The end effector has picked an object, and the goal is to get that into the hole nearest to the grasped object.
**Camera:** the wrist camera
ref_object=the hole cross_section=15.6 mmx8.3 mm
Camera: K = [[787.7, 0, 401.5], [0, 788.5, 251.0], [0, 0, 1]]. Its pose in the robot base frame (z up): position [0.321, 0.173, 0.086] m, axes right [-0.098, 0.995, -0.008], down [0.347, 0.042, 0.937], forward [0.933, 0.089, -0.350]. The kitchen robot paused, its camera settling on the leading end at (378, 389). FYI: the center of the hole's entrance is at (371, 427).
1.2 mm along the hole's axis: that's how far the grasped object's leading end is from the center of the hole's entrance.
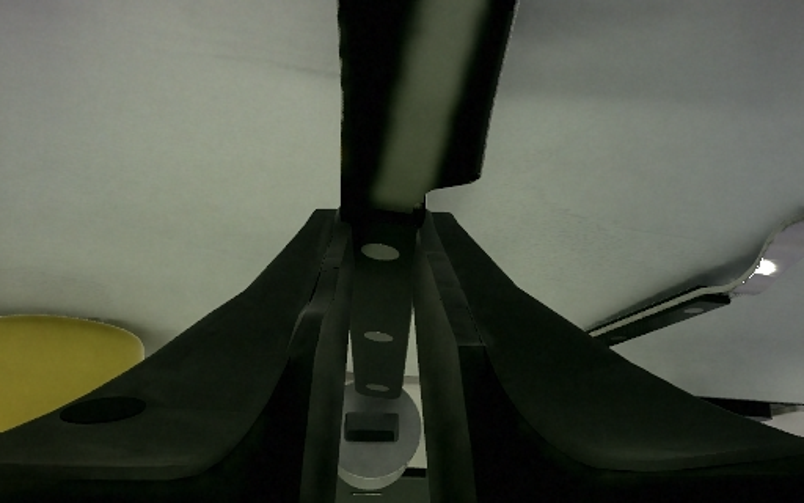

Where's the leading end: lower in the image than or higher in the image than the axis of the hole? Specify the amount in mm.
10.6 mm higher
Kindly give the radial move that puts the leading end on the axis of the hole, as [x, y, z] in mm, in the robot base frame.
[0.1, -1.8, 10.6]
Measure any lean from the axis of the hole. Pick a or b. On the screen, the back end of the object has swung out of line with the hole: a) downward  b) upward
b
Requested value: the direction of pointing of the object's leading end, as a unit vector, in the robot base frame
[1.00, 0.06, 0.06]
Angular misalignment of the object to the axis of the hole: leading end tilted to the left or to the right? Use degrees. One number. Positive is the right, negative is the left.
1
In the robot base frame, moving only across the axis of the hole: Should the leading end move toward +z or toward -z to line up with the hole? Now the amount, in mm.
10.6 mm +z
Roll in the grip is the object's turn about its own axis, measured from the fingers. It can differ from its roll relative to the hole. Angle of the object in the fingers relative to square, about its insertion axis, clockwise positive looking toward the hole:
+8°
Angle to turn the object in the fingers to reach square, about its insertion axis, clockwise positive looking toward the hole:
-8°
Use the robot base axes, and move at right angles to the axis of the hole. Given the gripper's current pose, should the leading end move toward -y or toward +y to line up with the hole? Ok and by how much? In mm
1.8 mm -y
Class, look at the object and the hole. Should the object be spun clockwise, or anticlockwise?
anticlockwise
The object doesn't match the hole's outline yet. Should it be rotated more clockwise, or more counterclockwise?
It should be rotated more counterclockwise.
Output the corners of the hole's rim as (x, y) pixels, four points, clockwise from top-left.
(344, 411), (399, 412), (399, 442), (343, 441)
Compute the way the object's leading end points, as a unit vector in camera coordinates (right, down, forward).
[-0.04, 0.40, 0.91]
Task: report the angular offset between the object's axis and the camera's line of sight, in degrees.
14
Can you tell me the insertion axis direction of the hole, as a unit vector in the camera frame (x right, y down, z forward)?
[-0.05, 0.35, 0.94]
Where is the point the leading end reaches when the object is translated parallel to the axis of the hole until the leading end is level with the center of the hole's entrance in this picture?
(378, 390)
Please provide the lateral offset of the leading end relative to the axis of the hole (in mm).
10.7
